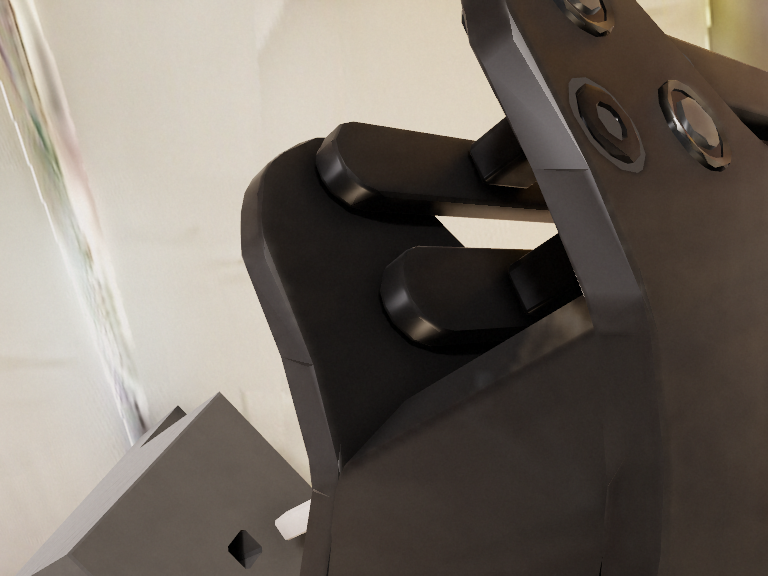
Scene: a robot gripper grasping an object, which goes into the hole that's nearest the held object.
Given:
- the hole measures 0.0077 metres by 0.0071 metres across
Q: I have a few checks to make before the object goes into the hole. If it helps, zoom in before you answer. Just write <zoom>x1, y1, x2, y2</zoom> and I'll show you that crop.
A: <zoom>200, 466, 310, 576</zoom>
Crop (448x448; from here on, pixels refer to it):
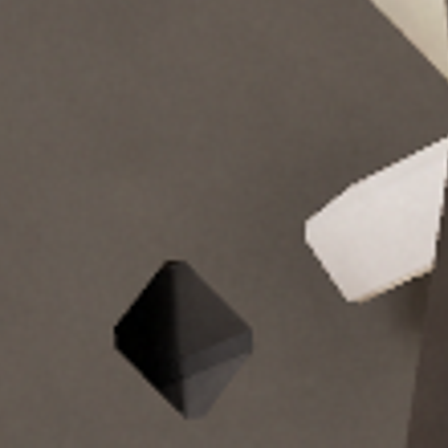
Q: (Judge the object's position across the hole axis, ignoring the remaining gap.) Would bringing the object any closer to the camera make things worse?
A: No
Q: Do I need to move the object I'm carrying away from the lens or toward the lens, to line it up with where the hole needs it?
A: I need to move it toward the lens.
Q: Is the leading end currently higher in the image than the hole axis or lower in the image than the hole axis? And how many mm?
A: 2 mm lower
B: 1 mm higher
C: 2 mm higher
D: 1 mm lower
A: B
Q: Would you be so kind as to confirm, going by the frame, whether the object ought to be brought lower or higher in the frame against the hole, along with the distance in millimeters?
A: Lower, 1 mm
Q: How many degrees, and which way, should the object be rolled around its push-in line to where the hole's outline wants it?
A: 13° counterclockwise.
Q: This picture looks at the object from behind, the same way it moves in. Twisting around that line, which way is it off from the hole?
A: Clockwise.
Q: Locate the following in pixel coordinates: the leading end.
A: (354, 244)
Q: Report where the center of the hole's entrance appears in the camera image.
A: (184, 338)
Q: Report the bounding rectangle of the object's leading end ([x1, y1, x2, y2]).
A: [299, 181, 410, 308]
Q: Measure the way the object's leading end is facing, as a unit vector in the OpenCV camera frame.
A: [-0.56, 0.43, 0.71]
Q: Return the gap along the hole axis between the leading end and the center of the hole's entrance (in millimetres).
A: 18 mm
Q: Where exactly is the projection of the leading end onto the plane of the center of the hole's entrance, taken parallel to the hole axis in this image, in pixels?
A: (203, 311)
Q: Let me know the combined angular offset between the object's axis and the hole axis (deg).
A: 2 deg
